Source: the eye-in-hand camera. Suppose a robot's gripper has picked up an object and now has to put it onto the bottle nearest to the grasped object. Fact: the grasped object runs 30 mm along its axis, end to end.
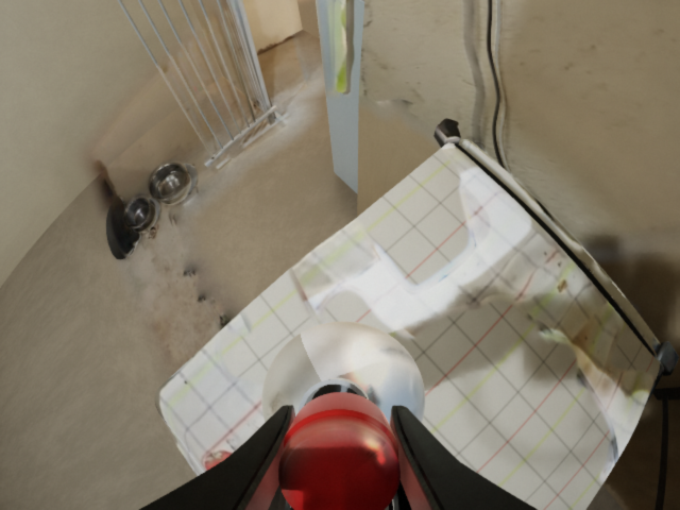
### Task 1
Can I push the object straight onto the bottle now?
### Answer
No. Tilt the object's rear end 3° to the left and 7° toward the top of the picture, pivoting on its leading end. Shift the object 2.5 mm to the left and 5.9 mm toward the top of the picture. Then push it straight on.
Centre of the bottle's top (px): [334, 414]
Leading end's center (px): [340, 437]
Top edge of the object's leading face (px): [340, 391]
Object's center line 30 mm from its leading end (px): [339, 482]
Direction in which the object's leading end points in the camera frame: [0.01, 0.20, 0.98]
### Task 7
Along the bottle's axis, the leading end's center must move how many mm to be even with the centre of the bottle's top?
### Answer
Can't tell exactly when looking along the axis: about 6 to 17 mm. A look from the side would help.
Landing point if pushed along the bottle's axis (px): [342, 432]
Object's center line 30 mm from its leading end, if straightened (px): [330, 465]
